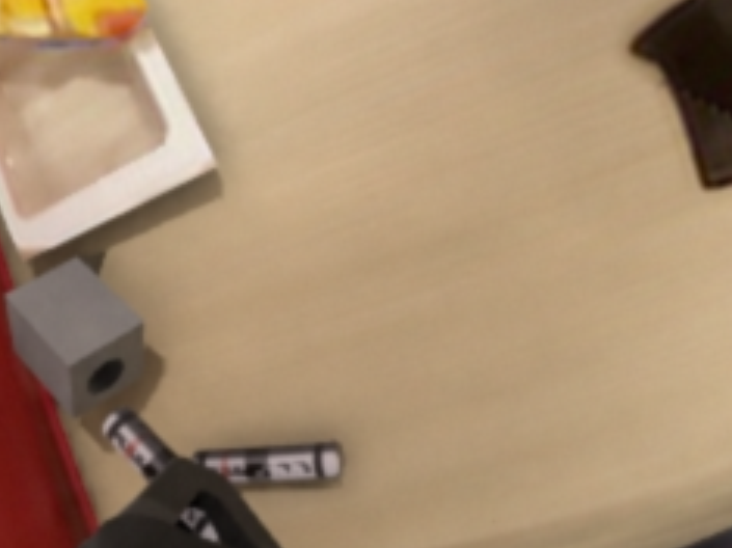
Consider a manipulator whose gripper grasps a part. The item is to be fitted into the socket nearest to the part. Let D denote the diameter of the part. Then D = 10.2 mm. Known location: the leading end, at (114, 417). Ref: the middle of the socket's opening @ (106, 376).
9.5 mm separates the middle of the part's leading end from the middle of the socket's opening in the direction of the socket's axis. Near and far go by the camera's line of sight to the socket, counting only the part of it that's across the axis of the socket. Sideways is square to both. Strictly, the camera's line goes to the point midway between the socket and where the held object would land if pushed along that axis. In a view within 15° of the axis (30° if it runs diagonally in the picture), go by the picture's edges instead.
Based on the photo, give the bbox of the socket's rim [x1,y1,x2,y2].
[87, 358, 124, 394]
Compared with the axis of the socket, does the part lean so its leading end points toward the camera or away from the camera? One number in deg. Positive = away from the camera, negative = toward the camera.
-0.2
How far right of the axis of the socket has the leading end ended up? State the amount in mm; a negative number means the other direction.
-5.9
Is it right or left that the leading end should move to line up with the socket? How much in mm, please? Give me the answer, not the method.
right, 5.9 mm
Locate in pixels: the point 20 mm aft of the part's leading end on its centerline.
(162, 468)
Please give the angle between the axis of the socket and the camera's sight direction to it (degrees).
60.9 degrees
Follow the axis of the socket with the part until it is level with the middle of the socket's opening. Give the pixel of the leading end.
(93, 394)
